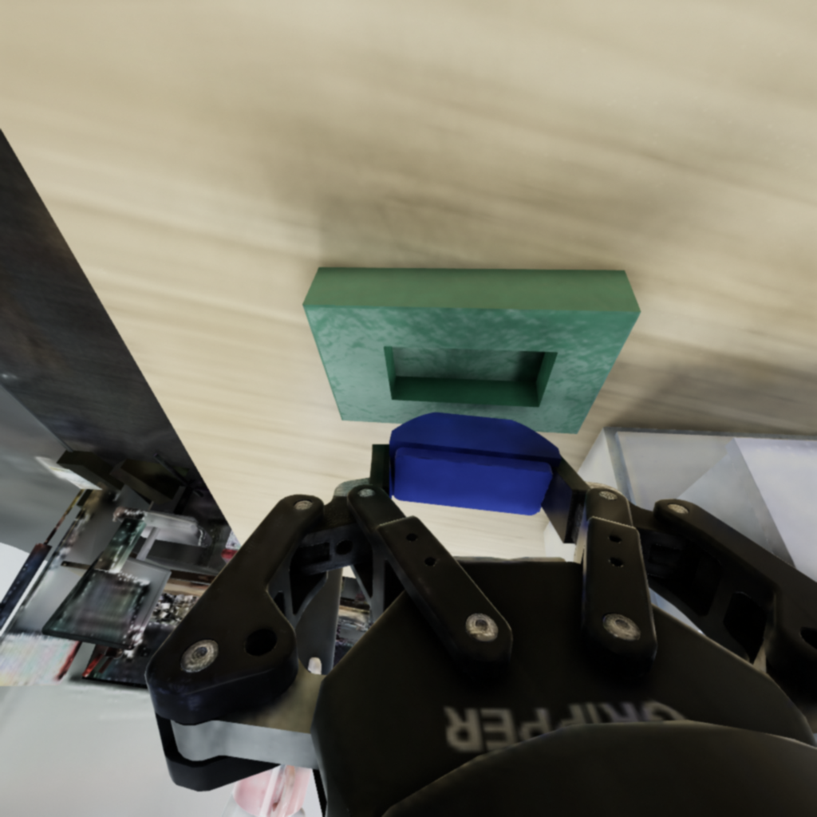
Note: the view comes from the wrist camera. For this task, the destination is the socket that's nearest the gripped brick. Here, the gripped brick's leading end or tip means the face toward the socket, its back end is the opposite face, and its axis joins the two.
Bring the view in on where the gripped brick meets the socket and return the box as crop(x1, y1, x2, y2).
crop(340, 260, 690, 610)
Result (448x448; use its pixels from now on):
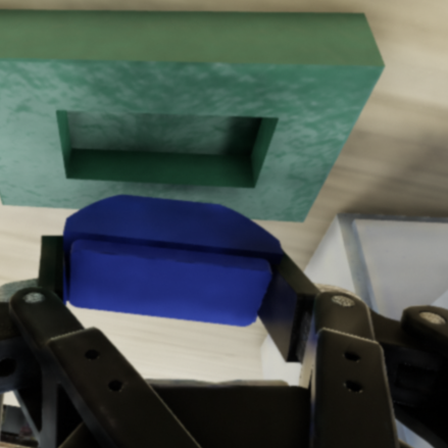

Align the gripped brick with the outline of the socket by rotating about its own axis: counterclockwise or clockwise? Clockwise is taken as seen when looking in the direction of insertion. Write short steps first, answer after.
Across its leading end, its midline runs from (107, 229) to (219, 241)
Matched to the socket, that would run from (107, 232) to (220, 238)
So it's rolled about 5° clockwise
Final answer: counterclockwise

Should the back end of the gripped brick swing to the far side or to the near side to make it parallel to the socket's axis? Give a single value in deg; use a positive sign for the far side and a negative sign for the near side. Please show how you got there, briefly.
Leading end at (163, 235)
20 mm back along its center line: (164, 280)
If it were straight, that would be at (162, 289)
The difference has a component of 7.2 px to the near side
At about 1.45 px/mm, that's 7.2 / 1.45 = 5.0 mm
Its back end leans asin(5.0 / 20) = 14° that way, so its leading end points to the far side
Final answer: 14

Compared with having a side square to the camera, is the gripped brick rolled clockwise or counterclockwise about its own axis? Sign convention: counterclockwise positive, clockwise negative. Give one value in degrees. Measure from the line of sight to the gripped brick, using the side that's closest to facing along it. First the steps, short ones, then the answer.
Across its leading end, its midline runs from (107, 229) to (219, 241)
Square to the camera, that would run from (107, 236) to (220, 234)
So it's rolled about 9° clockwise
Final answer: -9

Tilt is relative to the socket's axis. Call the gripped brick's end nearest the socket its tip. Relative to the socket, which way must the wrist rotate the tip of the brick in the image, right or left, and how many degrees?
Right, 2 degrees

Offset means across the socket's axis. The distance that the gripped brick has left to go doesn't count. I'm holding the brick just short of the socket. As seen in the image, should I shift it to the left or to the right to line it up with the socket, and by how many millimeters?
To the left, 1.4 mm

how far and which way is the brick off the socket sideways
1.4 mm right

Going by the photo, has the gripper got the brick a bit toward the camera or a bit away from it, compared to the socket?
A bit away from the camera, 26.2 mm.

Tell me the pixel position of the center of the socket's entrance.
(161, 151)

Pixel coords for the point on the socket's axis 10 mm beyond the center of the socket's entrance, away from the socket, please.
(160, 175)

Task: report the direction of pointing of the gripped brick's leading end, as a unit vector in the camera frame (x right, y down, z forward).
[0.10, -0.62, 0.78]

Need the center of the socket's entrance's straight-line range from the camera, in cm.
15.7 cm

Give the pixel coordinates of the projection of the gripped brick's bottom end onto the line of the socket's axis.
(160, 188)

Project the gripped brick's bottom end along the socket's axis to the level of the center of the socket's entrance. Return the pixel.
(164, 200)
